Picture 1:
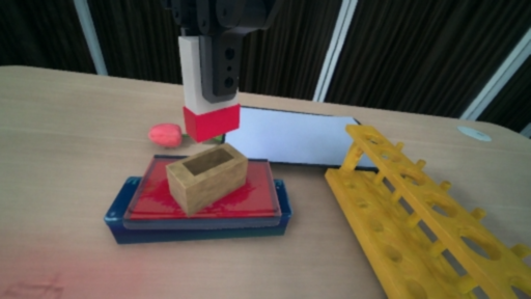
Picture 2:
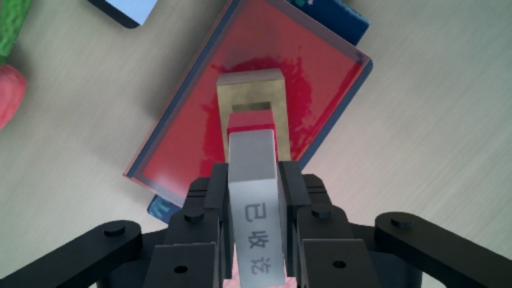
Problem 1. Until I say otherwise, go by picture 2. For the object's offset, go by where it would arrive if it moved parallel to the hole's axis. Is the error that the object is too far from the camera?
No

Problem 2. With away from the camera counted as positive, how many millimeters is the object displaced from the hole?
-4.2 mm

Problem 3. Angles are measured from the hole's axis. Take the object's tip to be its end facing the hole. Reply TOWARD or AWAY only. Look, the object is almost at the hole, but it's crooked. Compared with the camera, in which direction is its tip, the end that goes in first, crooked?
TOWARD

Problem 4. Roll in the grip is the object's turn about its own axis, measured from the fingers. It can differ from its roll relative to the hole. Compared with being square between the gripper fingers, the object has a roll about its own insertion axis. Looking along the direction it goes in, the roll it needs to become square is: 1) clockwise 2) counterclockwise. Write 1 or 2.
1
